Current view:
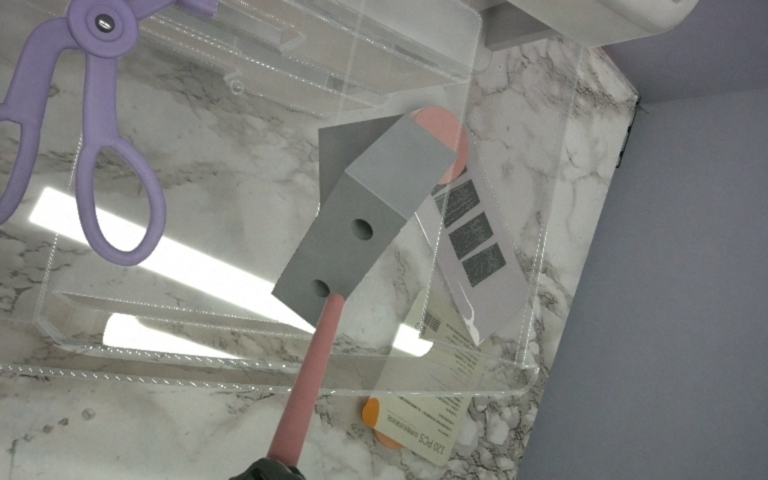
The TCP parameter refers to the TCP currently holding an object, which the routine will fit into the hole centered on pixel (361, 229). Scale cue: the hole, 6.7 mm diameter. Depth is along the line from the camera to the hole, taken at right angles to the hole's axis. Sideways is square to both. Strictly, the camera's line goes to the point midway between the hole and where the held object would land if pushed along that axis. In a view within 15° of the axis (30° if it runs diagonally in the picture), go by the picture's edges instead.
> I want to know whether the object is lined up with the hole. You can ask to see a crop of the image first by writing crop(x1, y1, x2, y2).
crop(210, 210, 440, 440)
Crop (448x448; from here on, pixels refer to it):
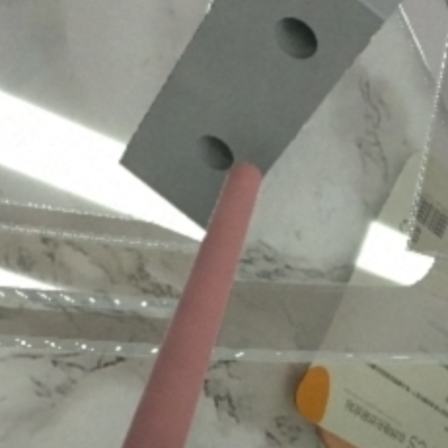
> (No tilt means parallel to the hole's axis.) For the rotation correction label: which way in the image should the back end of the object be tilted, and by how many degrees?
Left, 15°
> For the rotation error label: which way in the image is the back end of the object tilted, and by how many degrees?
Right, 15°
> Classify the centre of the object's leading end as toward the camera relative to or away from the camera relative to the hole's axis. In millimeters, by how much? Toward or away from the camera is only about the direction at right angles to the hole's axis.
Away, 13.1 mm
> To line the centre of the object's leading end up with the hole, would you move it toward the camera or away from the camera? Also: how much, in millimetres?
Toward, 13.1 mm
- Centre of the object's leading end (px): (246, 171)
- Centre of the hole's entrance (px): (295, 38)
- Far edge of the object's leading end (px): (239, 180)
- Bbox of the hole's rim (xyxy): [274, 17, 317, 59]
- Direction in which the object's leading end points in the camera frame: [0.18, -0.63, 0.76]
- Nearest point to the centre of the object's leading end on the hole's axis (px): (251, 88)
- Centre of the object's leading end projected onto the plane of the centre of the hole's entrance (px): (288, 119)
